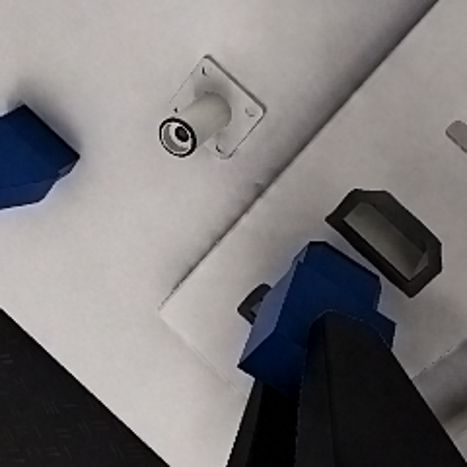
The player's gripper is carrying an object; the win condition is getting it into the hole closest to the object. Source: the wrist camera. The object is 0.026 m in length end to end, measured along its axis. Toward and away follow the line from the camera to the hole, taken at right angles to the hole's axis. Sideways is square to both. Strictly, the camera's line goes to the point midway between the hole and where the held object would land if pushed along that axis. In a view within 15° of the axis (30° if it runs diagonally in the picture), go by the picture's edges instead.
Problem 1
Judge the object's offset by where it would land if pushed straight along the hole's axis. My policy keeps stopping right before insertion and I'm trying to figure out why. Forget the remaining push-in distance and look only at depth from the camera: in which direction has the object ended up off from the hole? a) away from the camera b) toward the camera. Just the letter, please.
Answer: a
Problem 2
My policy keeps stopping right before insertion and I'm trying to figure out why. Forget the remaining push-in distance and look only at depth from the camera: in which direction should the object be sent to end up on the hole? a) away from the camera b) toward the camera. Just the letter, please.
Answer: b
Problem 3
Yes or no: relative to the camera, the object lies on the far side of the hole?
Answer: Yes
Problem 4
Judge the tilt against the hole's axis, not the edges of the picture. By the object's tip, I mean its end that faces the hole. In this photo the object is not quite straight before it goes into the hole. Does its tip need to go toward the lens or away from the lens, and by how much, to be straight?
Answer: Away from the lens, 3.6°
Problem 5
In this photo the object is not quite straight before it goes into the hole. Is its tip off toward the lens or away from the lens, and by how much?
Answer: Toward the lens, 3.6°
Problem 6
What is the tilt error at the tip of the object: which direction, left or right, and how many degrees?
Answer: Left, 12.5°
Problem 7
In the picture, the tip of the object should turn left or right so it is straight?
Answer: right
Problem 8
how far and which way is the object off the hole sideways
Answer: 4.7 mm left
